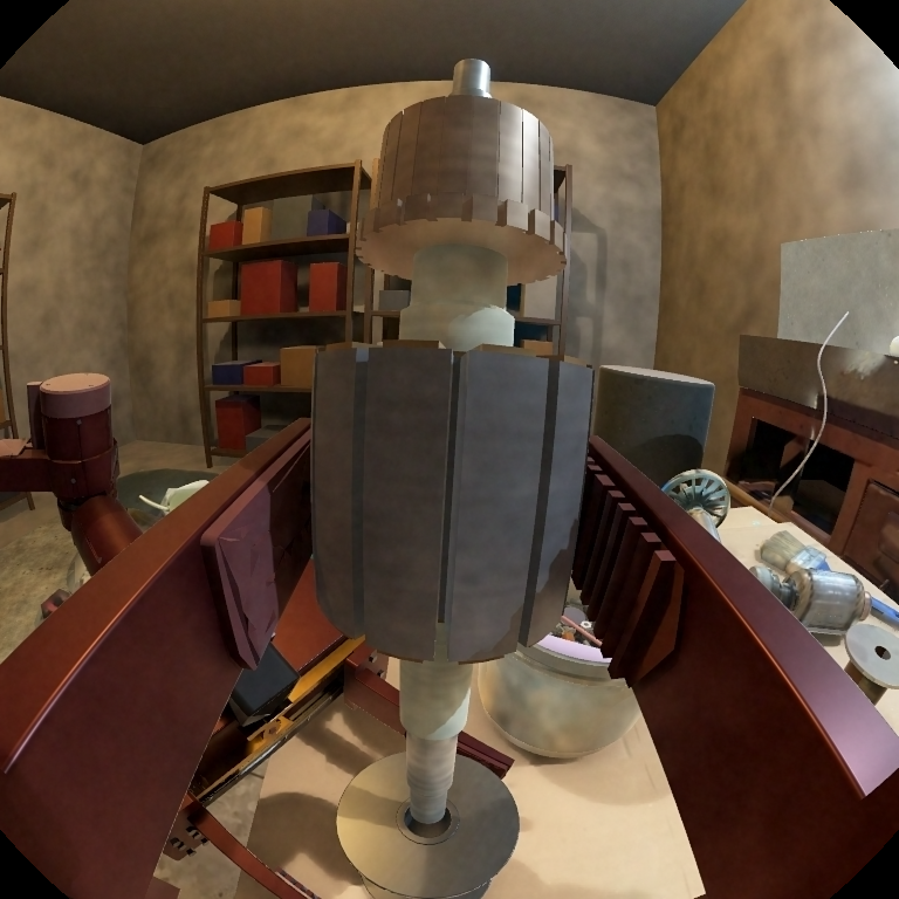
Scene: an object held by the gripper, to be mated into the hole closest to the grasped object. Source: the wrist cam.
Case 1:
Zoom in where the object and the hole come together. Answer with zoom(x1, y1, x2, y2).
zoom(350, 740, 470, 860)
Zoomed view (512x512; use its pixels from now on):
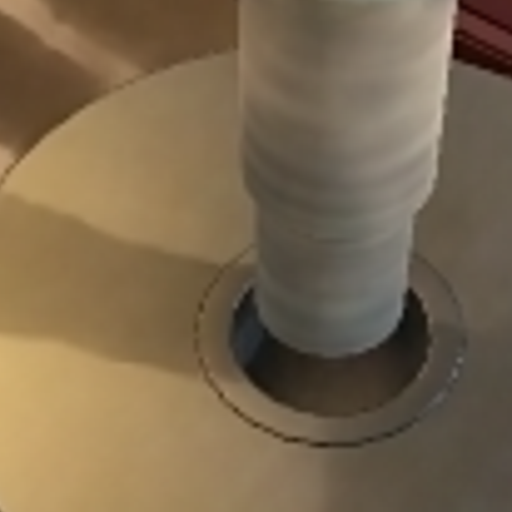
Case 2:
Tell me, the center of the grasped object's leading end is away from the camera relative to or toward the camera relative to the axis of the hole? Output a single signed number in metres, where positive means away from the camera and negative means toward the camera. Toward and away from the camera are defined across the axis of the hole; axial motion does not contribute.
+0.0001
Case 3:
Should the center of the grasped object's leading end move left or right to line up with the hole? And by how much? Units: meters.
right, 0.0001 m
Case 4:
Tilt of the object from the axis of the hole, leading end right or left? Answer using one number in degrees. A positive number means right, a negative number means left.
-1
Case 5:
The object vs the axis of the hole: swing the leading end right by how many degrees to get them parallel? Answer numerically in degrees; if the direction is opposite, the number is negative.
+1
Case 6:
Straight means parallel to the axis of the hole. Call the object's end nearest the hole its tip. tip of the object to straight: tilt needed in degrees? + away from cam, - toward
+9°
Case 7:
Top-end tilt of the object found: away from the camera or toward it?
The top end is tilted 9° away from the camera.
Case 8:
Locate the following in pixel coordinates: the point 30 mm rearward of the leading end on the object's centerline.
[344, 65]
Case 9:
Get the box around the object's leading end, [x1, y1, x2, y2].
[256, 252, 402, 362]
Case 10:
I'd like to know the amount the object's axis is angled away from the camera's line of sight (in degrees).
30°
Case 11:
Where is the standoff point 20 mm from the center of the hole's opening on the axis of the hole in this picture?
[333, 230]
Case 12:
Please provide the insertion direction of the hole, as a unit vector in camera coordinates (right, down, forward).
[-0.05, 0.96, 0.29]
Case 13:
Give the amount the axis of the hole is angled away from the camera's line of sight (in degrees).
21°
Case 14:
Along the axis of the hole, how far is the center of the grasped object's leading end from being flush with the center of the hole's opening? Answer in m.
0.0056 m
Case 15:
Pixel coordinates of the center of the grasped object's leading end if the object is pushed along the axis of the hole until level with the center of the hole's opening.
[328, 332]
